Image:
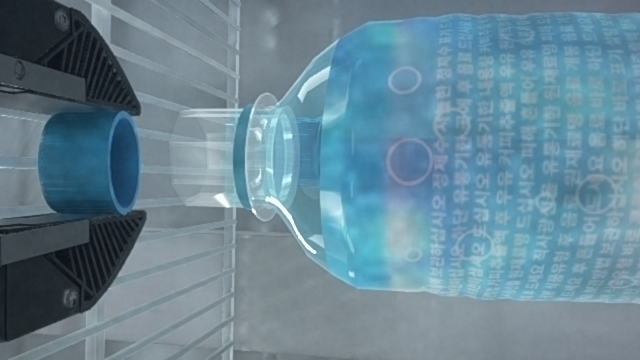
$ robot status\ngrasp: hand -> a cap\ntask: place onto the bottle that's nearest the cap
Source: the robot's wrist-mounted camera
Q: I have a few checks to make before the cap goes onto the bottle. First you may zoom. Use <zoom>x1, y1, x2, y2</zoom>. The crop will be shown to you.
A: <zoom>0, 20, 340, 360</zoom>
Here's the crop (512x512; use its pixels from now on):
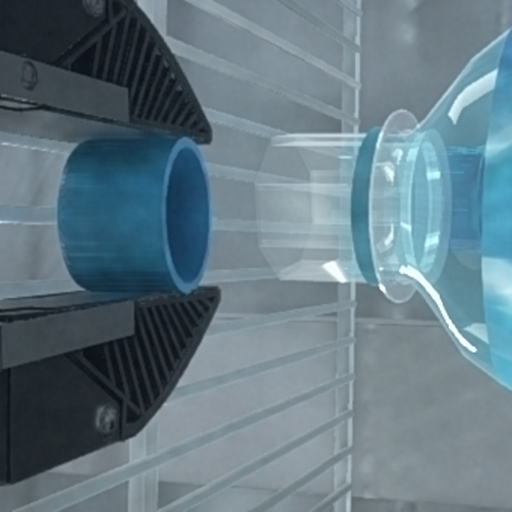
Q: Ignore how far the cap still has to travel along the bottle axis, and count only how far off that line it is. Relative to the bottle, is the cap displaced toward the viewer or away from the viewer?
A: Away from the viewer
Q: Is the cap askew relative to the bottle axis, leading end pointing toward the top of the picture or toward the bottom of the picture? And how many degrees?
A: 1.3 degrees up
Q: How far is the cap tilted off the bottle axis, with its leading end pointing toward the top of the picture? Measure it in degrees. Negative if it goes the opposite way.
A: 1.3
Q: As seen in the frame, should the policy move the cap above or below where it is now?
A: Above
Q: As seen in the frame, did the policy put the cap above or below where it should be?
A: Below
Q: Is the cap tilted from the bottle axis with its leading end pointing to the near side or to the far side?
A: Far side
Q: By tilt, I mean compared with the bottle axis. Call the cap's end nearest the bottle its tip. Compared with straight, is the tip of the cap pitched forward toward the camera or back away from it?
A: The tip is pitched back away from the camera.
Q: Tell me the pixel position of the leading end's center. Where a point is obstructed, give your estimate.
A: (189, 215)
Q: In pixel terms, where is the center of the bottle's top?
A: (287, 205)
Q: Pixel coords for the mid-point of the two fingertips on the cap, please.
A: (159, 215)
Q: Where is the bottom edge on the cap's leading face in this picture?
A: (191, 293)
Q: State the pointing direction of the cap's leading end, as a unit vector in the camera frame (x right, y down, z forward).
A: [1.00, -0.01, 0.03]
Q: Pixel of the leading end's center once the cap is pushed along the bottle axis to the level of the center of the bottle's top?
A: (328, 217)
